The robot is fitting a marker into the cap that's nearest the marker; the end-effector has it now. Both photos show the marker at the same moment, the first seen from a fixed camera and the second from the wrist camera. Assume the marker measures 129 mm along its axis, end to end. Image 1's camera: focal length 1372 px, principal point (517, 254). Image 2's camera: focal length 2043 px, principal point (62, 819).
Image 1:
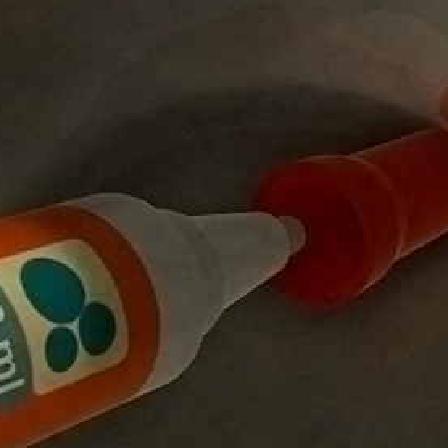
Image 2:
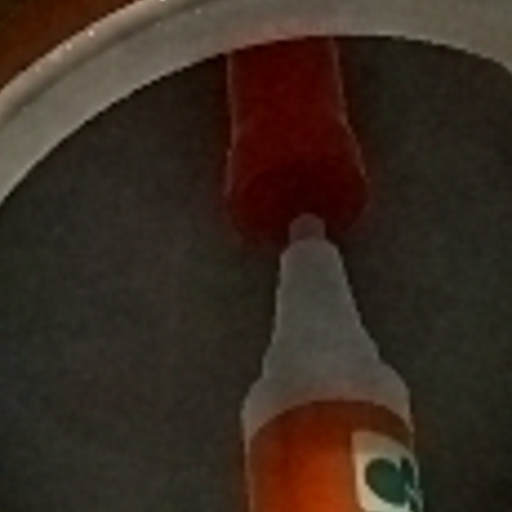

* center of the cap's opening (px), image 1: (310, 235)
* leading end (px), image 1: (294, 232)
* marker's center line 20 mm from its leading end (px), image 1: (161, 278)
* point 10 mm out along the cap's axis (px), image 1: (251, 262)
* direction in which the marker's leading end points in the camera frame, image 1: [0.42, -0.21, 0.88]
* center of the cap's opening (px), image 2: (297, 202)
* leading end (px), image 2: (306, 222)
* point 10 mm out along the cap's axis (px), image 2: (305, 276)
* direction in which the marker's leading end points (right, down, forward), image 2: [-0.02, -0.89, 0.46]
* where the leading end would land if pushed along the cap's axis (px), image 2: (302, 189)
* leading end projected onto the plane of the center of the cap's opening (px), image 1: (319, 221)
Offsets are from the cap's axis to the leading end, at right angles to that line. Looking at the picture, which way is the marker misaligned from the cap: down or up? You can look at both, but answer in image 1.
Up
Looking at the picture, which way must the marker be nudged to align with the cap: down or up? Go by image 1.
Down
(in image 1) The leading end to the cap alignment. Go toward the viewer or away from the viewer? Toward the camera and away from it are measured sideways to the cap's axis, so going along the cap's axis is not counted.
away
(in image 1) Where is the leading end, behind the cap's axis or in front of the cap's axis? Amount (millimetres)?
in front, 1.8 mm
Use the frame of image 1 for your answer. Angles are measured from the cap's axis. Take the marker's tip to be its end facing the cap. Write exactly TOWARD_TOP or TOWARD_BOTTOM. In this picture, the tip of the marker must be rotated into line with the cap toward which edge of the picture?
TOWARD_TOP
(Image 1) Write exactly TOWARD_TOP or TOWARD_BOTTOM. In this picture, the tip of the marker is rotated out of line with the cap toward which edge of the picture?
TOWARD_BOTTOM
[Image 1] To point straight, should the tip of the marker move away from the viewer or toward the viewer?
toward
